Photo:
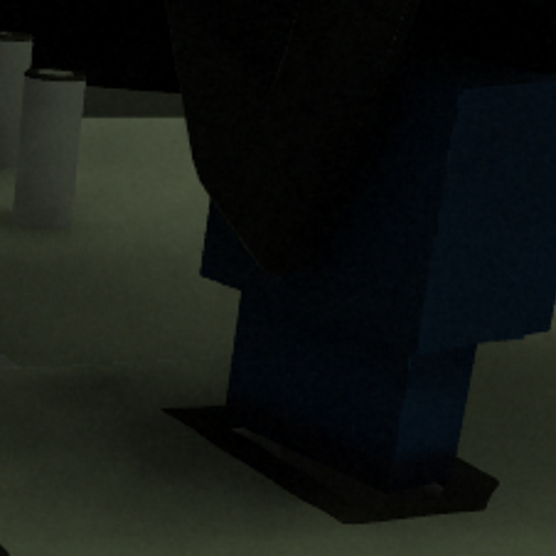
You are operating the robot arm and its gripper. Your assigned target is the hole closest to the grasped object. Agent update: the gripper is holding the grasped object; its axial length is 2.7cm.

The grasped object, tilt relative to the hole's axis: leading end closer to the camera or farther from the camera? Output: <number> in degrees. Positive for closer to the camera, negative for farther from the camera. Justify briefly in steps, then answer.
Leading end at (344, 446)
20 mm back along its center line: (386, 162)
If it were straight, that would be at (388, 162)
The difference has a component of 0.4 px closer to the camera
At about 2.5 px/mm, that's 0.4 / 2.5 = 0.2 mm
Its rear end leans asin(0.2 / 20) = 1° that way, so its leading end points farther from the camera
Answer: -1
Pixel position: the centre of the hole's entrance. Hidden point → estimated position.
(341, 454)
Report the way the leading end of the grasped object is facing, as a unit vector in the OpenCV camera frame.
[-0.05, 0.93, 0.37]
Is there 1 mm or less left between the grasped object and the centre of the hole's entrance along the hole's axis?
yes
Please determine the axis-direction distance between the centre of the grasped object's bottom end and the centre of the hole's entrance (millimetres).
0.5 mm
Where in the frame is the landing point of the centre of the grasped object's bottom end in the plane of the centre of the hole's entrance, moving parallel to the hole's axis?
(343, 452)
